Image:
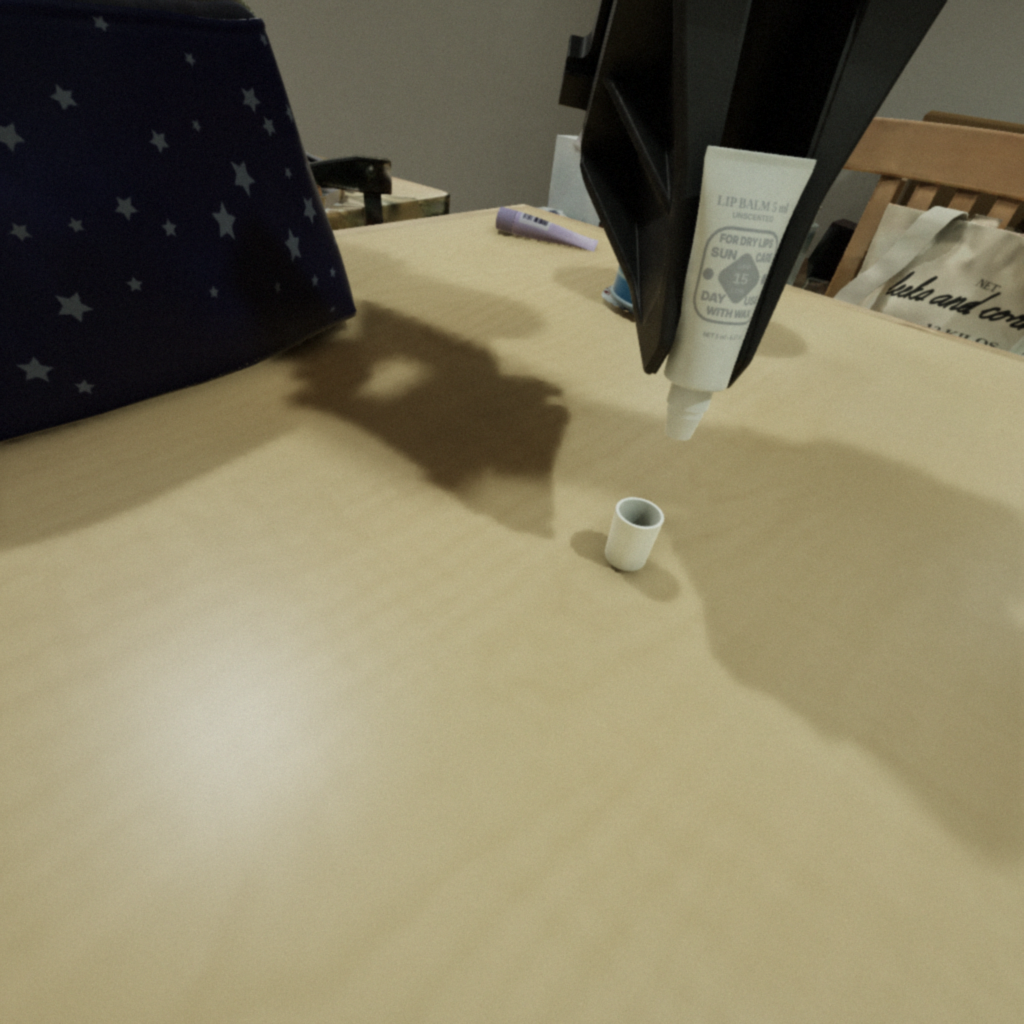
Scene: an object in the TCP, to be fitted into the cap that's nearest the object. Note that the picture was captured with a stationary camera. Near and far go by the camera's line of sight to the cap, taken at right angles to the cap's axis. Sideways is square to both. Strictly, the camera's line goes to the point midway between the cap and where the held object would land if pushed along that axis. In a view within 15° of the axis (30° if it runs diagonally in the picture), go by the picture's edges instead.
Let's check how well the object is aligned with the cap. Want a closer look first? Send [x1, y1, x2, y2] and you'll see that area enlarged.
[520, 300, 820, 600]
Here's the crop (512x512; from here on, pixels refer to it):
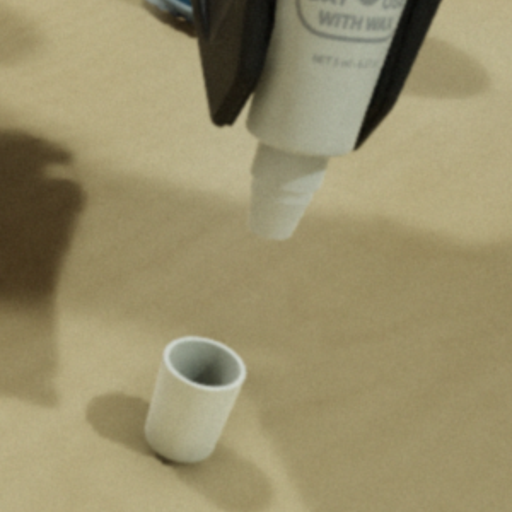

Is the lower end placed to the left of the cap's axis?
no

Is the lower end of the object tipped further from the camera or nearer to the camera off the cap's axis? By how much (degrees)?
nearer, 5 deg

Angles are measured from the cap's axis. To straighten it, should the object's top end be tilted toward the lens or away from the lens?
Toward the lens, 5 degrees.

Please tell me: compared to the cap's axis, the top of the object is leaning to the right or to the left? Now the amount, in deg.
left, 2 deg

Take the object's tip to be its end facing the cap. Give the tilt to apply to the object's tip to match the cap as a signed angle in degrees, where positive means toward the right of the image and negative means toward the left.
-2°

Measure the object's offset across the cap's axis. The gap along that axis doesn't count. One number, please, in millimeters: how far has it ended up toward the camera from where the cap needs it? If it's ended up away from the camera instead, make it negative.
+5 mm

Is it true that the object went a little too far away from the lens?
No

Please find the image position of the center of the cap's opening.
[204, 362]

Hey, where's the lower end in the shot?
[267, 232]

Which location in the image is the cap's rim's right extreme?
[239, 374]

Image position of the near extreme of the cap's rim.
[197, 383]

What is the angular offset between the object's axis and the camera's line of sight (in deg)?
67 deg

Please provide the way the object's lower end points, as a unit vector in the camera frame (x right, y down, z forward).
[-0.12, 0.82, 0.55]

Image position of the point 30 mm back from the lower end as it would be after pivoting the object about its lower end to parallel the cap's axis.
[332, 44]

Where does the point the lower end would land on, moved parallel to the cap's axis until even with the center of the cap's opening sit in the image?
[216, 382]
